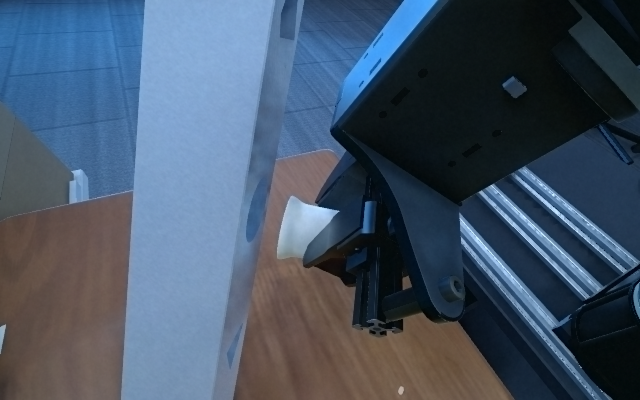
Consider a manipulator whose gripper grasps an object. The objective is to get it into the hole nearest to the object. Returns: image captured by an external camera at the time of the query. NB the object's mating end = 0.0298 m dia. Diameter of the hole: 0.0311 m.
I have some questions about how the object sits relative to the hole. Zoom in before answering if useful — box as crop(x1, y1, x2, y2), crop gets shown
crop(160, 120, 320, 280)
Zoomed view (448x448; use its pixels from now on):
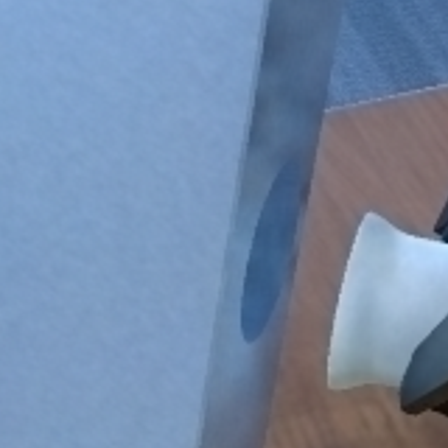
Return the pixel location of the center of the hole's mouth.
(273, 251)
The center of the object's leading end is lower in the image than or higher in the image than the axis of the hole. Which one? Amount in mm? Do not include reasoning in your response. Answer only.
4.9 mm lower
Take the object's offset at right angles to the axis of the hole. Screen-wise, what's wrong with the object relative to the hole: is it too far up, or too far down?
It's too far down on the screen.
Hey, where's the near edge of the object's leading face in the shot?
(338, 298)
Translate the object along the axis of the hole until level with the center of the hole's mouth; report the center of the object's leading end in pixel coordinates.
(267, 280)
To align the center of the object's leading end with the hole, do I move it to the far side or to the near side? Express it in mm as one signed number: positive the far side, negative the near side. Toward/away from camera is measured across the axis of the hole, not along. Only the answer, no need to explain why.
-1.0
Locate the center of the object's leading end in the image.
(350, 299)
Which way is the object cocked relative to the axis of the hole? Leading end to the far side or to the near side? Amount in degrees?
1° to the far side
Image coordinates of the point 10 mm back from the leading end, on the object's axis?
(409, 311)
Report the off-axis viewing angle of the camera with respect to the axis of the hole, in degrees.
78
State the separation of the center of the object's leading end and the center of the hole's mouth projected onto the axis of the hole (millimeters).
14.3
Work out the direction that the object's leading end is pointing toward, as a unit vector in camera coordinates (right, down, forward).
[-0.98, -0.20, 0.02]
